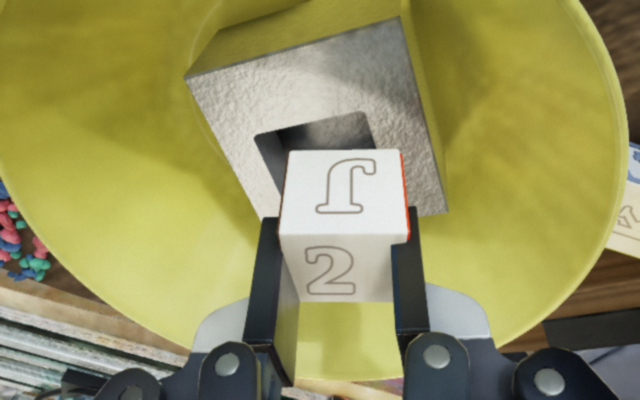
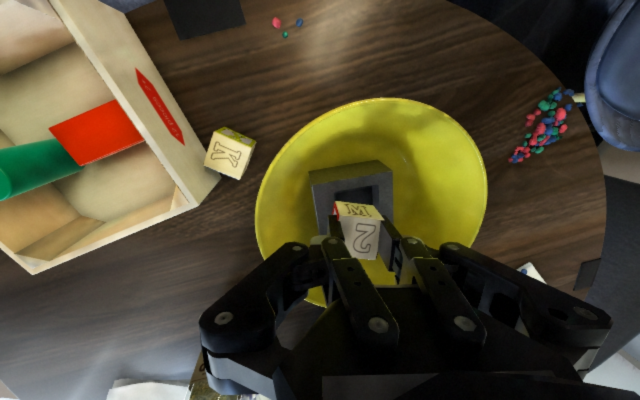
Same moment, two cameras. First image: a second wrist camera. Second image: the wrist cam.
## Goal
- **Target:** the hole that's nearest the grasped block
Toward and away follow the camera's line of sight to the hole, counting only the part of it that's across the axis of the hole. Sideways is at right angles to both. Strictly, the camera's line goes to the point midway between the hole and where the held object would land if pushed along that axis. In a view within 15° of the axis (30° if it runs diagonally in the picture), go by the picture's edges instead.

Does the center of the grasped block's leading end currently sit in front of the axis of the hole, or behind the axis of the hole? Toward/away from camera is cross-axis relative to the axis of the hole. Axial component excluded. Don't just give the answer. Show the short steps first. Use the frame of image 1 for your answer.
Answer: Image 1: leading end at (344, 187), hole at (324, 169)
Image 2: leading end at (351, 220), hole at (357, 207)
Let g be the gap along the axis, d the offset away from image 1's camera, and s the offset to the right in image 1
s ≈ 7.3 mm
In image 1 it looks 3.8 mm out along the axis: 0.61 g + 0.8 d - 0.03 s = 3.8
In image 2 it looks 6.2 mm out along the axis: 0.49 g - 0.55 d - 0.67 s = 6.2
Solving: g = 15.2 mm, d = -6.6 mm
=> In front

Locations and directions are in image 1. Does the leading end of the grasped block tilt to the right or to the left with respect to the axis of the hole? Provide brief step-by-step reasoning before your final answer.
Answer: Leading end at (344, 187)
30 mm back along its center line: (343, 270)
If it were straight, that would be at (332, 261)
The difference has a component of 13.1 px to the right
At about 3.99 px/mm, that's 13.1 / 3.99 = 3.3 mm
Its tail end leans asin(3.3 / 30) = 6° that way, so its leading end points to the left
=> Left

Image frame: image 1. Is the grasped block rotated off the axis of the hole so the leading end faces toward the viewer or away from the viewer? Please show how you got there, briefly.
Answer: If it were straight, the grasped block would be seen about 39° from end-on
It's seen about 45° from end-on
Its tail end leans 45 - 39 = 6° away from the viewer, so its leading end points toward the viewer
=> Toward

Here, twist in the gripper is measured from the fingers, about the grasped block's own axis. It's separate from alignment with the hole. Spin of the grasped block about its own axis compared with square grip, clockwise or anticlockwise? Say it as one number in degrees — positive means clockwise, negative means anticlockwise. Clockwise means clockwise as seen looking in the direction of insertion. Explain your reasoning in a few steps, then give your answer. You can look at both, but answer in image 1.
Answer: Across its leading end, its midline runs from (291, 187) to (399, 186)
Square in the fingers, that would run from (292, 192) to (399, 182)
So it's rolled about 7° clockwise
=> 7

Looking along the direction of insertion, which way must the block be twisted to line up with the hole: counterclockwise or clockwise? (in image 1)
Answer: counterclockwise

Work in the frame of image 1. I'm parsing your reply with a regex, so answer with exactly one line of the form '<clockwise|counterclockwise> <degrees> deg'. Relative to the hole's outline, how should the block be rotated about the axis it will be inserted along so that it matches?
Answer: counterclockwise 16 deg
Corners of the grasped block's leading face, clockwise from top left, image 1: (286, 149), (401, 147), (396, 220), (296, 221)
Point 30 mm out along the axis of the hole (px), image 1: (309, 232)
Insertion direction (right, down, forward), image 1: [0.14, -0.64, 0.76]
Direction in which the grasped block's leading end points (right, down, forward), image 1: [0.05, -0.72, 0.69]
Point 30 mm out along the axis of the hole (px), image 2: (368, 225)
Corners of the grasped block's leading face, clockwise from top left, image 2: (334, 200), (374, 205), (367, 240), (328, 236)
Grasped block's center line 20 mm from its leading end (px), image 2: (355, 231)
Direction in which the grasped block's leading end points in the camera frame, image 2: [-0.04, -0.28, 0.96]
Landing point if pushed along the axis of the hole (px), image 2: (346, 212)
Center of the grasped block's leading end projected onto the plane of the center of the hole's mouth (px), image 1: (349, 157)
